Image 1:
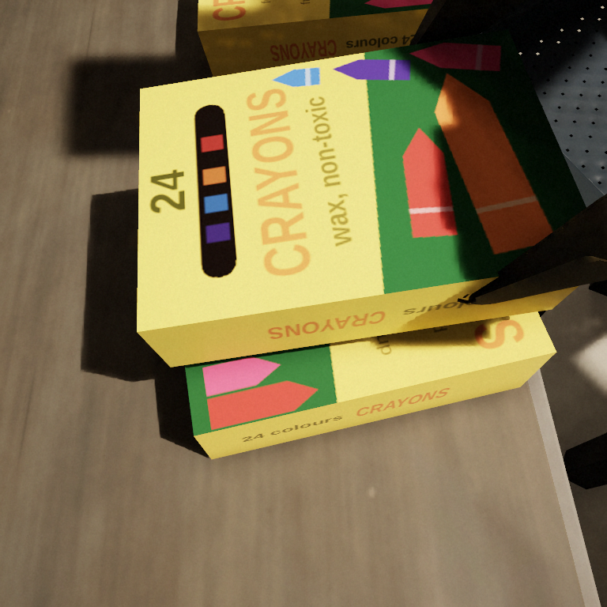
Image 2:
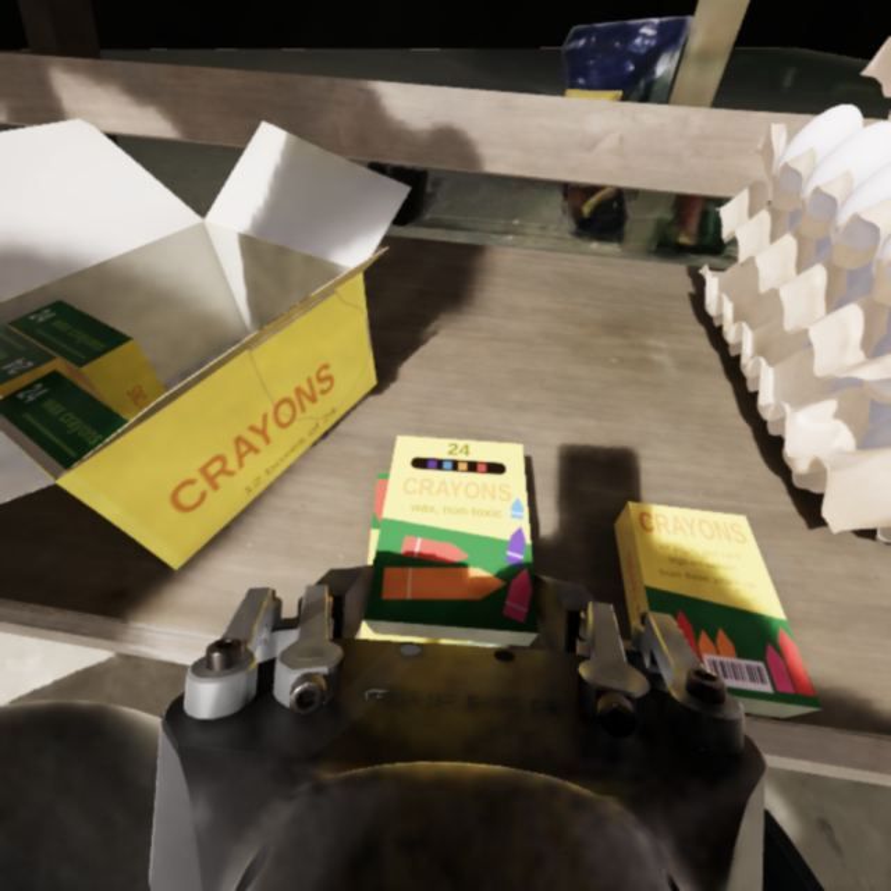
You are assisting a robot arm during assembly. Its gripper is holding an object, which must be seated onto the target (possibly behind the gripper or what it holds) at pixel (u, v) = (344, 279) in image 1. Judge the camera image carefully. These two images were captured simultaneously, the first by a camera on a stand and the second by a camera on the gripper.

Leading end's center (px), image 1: (338, 224)
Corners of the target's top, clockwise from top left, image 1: (165, 216), (465, 153), (557, 353), (191, 437)
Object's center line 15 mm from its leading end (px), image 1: (337, 190)
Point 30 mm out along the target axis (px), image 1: (345, 217)
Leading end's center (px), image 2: (455, 540)
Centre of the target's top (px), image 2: (432, 546)
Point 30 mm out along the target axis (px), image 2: (433, 520)
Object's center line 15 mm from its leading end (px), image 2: (457, 526)
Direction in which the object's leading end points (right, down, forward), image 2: [-0.03, 0.64, 0.77]
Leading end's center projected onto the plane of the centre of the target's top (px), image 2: (454, 548)
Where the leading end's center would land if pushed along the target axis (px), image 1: (338, 243)
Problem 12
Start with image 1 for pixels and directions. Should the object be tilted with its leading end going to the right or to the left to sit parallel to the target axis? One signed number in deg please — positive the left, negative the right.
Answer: 1
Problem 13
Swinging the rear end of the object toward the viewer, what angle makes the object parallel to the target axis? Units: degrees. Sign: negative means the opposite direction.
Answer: -1
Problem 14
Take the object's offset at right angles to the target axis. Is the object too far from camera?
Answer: Yes
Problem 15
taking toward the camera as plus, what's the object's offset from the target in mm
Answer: -11.7 mm
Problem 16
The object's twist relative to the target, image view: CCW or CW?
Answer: CW
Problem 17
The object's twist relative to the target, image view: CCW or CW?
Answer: CW
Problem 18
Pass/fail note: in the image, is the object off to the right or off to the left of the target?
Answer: Off to the left
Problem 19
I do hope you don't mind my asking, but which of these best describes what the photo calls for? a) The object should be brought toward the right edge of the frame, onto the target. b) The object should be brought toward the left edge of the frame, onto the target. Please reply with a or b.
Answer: a
